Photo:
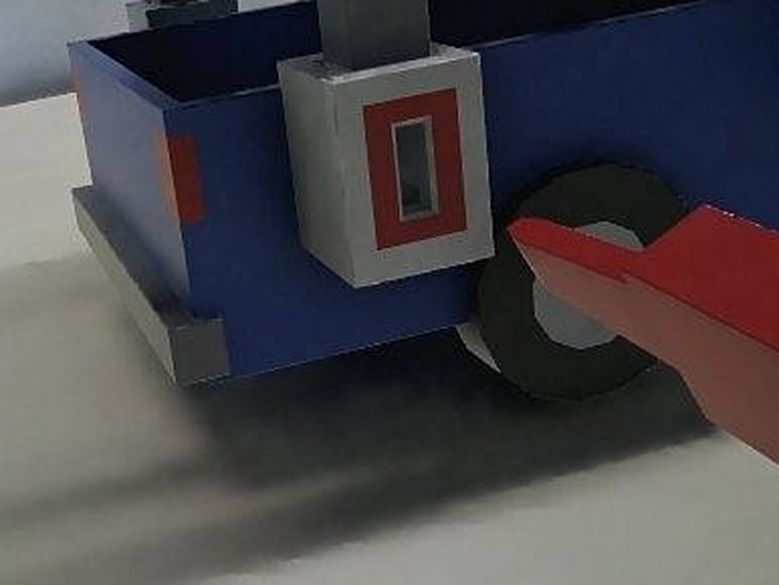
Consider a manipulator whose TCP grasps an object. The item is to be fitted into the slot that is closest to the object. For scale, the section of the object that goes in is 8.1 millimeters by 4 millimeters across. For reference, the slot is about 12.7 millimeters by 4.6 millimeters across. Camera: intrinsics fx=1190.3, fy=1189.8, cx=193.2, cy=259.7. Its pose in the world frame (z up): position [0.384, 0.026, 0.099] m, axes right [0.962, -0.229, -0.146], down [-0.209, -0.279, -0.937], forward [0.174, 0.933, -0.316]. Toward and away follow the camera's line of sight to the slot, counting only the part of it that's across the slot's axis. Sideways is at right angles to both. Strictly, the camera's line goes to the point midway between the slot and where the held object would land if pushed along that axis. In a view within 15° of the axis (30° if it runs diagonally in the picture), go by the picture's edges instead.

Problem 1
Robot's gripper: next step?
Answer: Twist the object 26° clockwise, as seen from its rear end. Shift the object 1.7 mm toward the top of the picture and 0.8 mm toward the viewer. Then slide it straight in.

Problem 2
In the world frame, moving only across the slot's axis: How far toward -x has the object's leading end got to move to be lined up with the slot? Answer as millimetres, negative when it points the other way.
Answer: -0.4

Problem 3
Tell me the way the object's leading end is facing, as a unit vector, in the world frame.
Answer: [0.01, 1.00, 0.00]

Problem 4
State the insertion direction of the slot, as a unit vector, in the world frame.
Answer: [0.00, 1.00, 0.00]

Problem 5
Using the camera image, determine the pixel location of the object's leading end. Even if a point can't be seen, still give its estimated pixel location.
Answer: [524, 242]

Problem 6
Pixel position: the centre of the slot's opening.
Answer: [416, 169]

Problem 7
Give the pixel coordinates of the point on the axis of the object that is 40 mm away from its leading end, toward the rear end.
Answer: [750, 368]

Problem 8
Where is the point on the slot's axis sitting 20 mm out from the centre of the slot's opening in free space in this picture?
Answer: [480, 203]

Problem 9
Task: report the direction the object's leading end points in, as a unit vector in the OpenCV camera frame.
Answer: [-0.22, -0.28, 0.93]

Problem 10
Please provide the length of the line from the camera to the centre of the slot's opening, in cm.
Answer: 17.0 cm

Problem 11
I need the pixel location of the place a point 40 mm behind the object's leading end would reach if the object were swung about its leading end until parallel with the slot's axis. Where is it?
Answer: [754, 367]

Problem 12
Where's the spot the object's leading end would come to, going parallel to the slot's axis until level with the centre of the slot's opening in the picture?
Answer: [414, 183]
